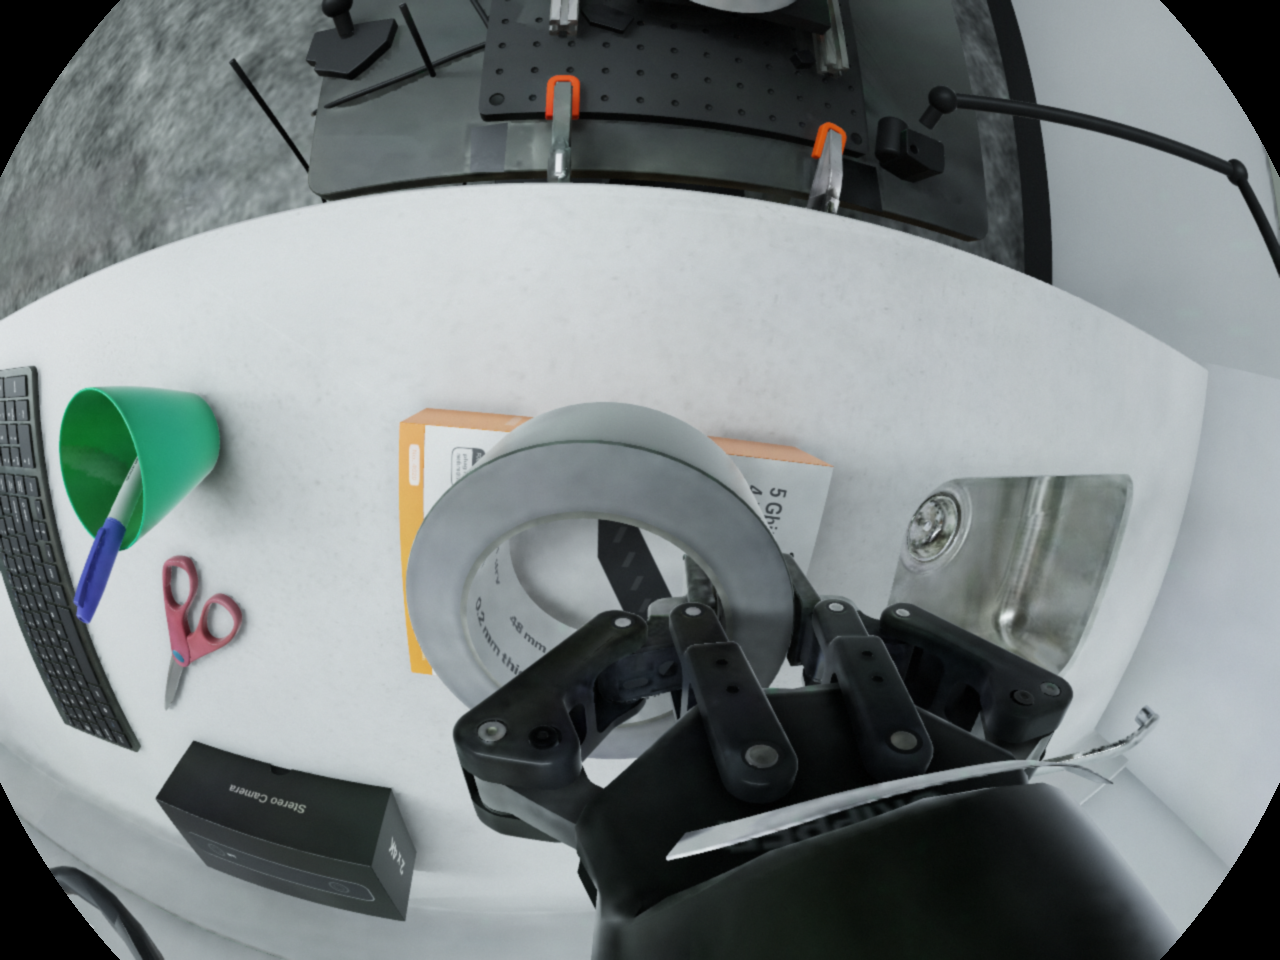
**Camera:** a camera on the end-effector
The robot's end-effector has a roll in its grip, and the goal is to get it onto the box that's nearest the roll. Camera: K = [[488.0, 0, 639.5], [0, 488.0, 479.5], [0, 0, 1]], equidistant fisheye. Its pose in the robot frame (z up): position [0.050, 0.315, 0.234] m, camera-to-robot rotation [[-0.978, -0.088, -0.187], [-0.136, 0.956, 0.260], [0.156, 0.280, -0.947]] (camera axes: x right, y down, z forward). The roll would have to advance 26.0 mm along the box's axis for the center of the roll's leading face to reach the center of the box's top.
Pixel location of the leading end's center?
[607, 555]
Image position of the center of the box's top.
[613, 580]
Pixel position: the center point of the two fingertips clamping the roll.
[738, 581]
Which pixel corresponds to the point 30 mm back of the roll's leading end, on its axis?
[599, 600]
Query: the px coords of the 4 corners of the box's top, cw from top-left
[398, 421], [834, 465], [772, 684], [410, 673]
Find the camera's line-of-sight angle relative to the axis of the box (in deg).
29 degrees
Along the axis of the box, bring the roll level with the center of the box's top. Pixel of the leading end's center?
[601, 530]
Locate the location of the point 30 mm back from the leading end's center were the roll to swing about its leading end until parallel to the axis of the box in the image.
[616, 595]
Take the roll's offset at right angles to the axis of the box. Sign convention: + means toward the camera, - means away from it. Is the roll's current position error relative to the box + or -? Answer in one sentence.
The error is +.
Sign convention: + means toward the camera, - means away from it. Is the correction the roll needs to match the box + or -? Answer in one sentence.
The correction is -.
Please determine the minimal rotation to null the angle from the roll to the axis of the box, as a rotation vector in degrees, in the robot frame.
[5, -10, 0]
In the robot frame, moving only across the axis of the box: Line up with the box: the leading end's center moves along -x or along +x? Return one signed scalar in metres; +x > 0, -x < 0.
-0.0079
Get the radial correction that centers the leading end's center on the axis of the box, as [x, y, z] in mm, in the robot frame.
[-7.9, 24.0, 0.0]
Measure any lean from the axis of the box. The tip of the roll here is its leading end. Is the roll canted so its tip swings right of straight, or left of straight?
Right
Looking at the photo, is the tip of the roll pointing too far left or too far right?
It's pointing too far right.
